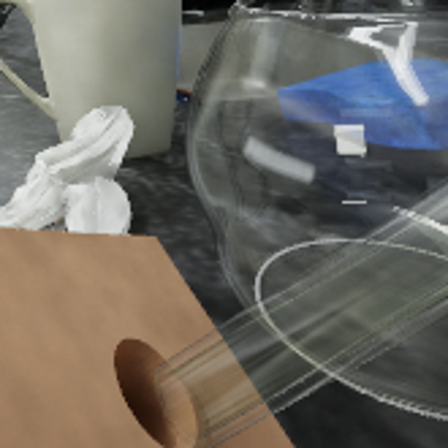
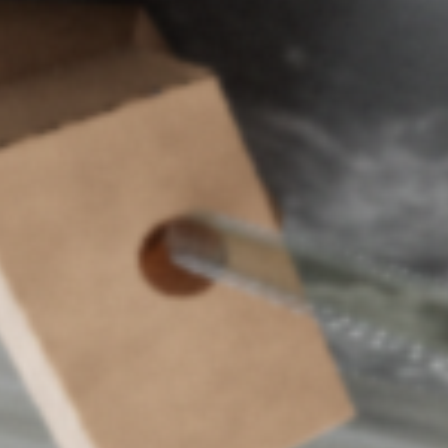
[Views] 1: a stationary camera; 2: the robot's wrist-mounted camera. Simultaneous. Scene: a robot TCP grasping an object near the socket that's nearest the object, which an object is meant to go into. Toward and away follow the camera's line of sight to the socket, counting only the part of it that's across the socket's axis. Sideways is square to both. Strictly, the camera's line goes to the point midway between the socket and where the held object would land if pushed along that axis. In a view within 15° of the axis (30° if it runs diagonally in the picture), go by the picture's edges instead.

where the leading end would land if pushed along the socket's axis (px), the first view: [176, 410]
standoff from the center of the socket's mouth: 0.9 mm
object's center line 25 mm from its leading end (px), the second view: [257, 260]
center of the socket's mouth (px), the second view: [184, 257]
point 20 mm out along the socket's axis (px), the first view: [271, 304]
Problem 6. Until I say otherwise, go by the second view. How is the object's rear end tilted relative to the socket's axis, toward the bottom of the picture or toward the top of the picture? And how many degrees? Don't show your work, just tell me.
up, 4°
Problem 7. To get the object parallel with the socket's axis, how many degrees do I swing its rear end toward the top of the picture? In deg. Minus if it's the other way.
-4
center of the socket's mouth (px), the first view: [155, 391]
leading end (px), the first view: [181, 406]
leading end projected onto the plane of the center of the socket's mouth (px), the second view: [194, 237]
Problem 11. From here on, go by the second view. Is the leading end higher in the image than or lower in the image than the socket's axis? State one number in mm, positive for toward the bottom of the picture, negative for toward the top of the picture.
-3.6
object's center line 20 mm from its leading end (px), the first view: [310, 328]
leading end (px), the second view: [196, 238]
